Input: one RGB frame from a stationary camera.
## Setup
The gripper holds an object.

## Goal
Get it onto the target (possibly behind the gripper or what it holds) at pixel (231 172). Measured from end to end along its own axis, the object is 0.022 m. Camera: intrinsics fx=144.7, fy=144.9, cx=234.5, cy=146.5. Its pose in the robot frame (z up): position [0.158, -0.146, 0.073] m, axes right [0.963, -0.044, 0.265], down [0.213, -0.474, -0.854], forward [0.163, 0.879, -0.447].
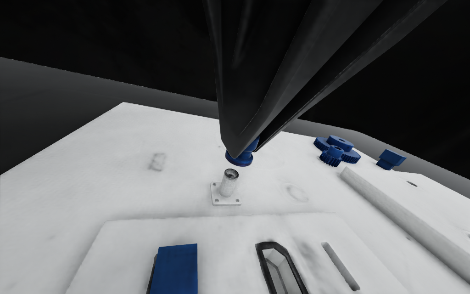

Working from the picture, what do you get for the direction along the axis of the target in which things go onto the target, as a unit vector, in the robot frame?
[0.00, 0.00, -1.00]
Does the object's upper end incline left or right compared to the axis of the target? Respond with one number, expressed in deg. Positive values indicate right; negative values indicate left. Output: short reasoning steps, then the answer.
Bottom at x=238, y=158
10 mm back along its center line: x=243, y=141
If it were straight, that would be at x=243, y=141
The difference has a component of 0.2 px left
At about 2.05 px/mm, that's 0.2 / 2.05 = 0.1 mm
Its upper end leans asin(0.1 / 10) = 1° that way, so its bottom points right
Answer: -1
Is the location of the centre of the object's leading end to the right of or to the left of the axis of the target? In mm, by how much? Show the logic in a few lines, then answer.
Bottom at x=238, y=158, target at x=231, y=172
Gap along the axis ≈ 11.1 mm
Pushed straight on, it lands at x=232, y=175
Its miss has a component of 1.5 px right
Scale that way ≈ 1.79 px/mm
Offset = 1.5 / 1.79 = 0.8 mm
Answer: Right, 0.8 mm
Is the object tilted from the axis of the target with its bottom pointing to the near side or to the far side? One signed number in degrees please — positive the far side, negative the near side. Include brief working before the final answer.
If it were straight, the object would be seen about 59° from end-on
It's seen about 59° from end-on
Its upper end leans 59 - 59 = 0°
Answer: 0
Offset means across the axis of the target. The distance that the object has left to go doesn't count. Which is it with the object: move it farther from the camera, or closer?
Move it farther from the camera, 1.6 mm.
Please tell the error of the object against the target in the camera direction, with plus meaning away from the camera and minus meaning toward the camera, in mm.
-1.6 mm
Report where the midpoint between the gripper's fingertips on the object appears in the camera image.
x=237, y=145
